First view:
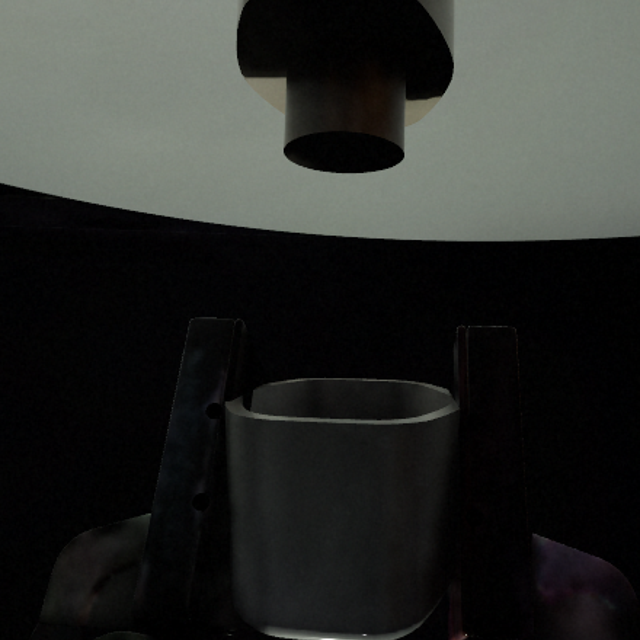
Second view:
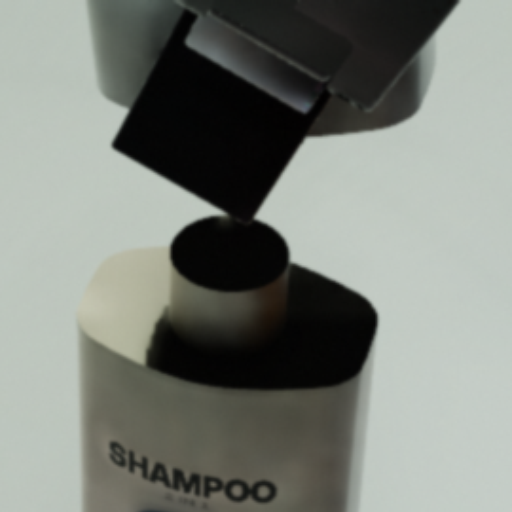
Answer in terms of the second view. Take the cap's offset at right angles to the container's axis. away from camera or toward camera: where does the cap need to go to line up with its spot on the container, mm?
away from camera, 3.2 mm
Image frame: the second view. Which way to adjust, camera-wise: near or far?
Far.
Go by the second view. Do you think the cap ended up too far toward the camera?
Yes
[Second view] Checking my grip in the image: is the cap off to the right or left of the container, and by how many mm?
Right, 4.1 mm
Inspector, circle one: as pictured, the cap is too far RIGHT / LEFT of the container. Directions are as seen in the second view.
Right
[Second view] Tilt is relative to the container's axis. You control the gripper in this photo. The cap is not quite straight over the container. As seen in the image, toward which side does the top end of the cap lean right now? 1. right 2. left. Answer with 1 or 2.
2
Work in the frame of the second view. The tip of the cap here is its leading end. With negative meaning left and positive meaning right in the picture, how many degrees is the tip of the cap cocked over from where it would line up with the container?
5°
